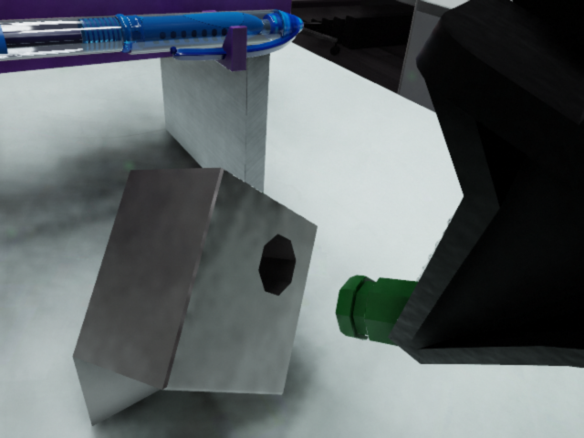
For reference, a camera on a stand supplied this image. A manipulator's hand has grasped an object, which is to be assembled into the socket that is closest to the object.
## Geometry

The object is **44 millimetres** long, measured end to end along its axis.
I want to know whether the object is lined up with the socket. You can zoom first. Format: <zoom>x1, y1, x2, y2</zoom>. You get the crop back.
<zoom>220, 190, 430, 400</zoom>
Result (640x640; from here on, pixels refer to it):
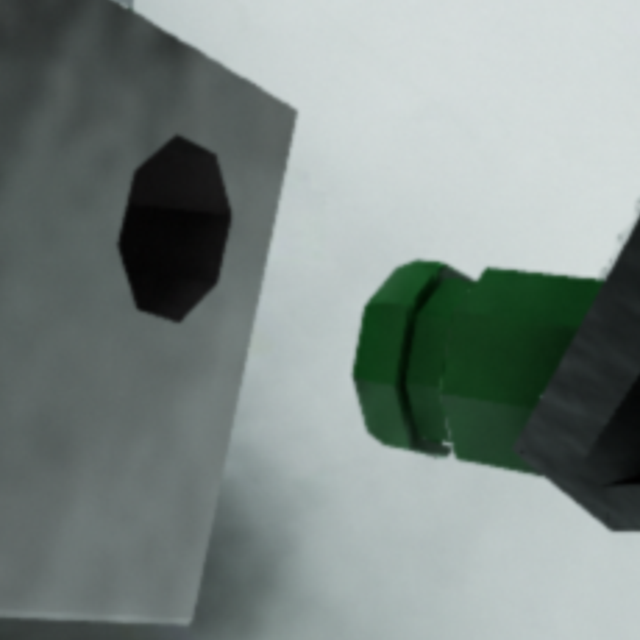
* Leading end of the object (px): (394, 354)
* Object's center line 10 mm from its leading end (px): (493, 369)
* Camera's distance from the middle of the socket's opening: 15.1 cm
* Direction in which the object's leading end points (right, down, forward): [-0.81, -0.03, 0.58]
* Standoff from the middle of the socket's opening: 25.0 mm
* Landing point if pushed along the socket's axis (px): (180, 319)
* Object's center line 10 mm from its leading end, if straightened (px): (493, 370)
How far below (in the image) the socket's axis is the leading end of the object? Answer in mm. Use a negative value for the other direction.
9.0
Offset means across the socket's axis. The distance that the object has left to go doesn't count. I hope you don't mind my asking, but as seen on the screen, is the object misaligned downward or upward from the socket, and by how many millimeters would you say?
Downward, 9.0 mm
